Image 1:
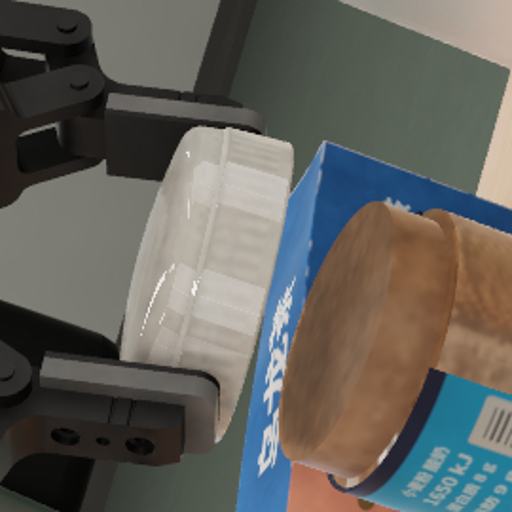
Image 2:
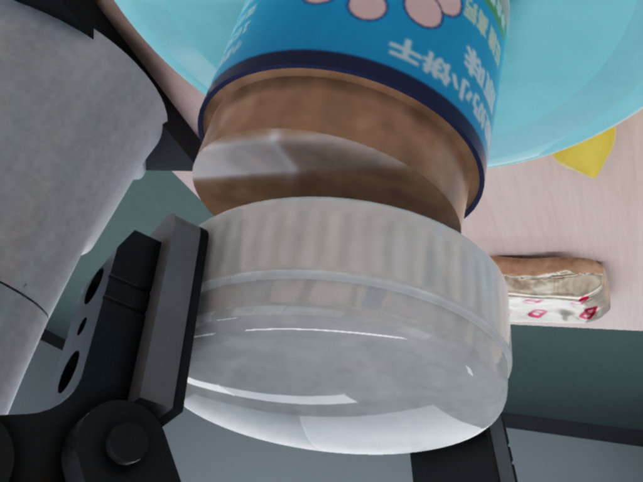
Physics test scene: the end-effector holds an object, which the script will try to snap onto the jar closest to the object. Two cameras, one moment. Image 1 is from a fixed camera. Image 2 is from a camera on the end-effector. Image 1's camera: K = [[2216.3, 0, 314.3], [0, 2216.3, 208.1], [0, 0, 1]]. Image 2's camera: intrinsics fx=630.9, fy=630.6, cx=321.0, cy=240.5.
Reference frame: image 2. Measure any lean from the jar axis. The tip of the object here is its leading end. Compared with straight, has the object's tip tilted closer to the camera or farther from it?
Farther from the camera.
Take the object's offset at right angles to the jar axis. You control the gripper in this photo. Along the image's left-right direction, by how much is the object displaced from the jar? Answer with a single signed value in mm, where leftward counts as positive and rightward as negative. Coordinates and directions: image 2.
-8 mm
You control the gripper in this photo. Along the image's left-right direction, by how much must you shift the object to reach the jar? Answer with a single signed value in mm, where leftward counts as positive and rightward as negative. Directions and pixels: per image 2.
+8 mm
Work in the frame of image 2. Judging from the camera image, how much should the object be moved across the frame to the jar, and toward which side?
8 mm toward the left
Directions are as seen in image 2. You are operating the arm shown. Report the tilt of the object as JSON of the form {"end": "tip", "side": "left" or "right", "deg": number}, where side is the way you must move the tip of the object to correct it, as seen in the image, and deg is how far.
{"end": "tip", "side": "right", "deg": 7}
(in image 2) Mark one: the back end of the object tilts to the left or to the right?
right
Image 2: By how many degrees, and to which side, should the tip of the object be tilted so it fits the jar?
7° to the right
